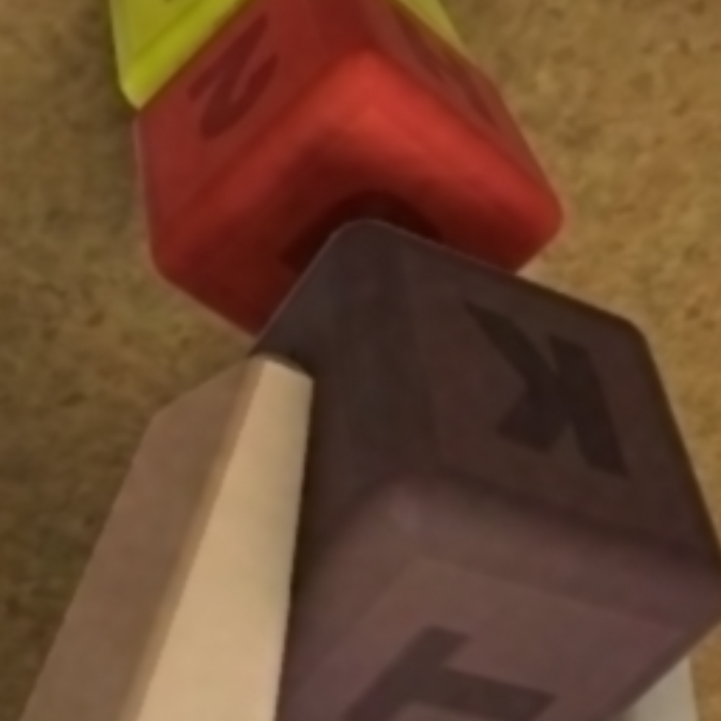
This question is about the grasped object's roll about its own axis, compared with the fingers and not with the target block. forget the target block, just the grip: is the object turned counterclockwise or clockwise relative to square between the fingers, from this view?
counterclockwise

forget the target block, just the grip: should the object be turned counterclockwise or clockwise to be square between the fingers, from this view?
clockwise

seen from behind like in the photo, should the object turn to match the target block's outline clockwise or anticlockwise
clockwise

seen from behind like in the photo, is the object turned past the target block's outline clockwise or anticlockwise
anticlockwise

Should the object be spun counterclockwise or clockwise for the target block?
Clockwise

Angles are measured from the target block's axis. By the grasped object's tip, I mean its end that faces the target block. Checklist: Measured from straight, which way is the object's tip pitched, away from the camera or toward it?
The tip is pitched 5° toward the camera.

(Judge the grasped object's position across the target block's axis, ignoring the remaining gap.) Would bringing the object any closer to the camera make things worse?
No

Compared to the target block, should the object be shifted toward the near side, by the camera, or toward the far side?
Toward the near side, 2 mm.

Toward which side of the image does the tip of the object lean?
Right

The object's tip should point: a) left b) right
a

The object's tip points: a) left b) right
b
